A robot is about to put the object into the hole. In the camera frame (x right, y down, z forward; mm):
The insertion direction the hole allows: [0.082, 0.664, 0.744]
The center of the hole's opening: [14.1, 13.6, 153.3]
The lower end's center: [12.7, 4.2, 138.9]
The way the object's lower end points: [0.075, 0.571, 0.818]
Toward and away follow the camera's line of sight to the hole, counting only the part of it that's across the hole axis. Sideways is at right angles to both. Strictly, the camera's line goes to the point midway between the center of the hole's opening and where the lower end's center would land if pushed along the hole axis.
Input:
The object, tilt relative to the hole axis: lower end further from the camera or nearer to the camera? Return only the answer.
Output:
Further

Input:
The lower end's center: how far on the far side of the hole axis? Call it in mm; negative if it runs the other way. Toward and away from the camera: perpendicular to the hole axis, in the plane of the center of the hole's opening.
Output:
-2.6

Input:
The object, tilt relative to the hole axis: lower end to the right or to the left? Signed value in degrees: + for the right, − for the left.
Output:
-0.7
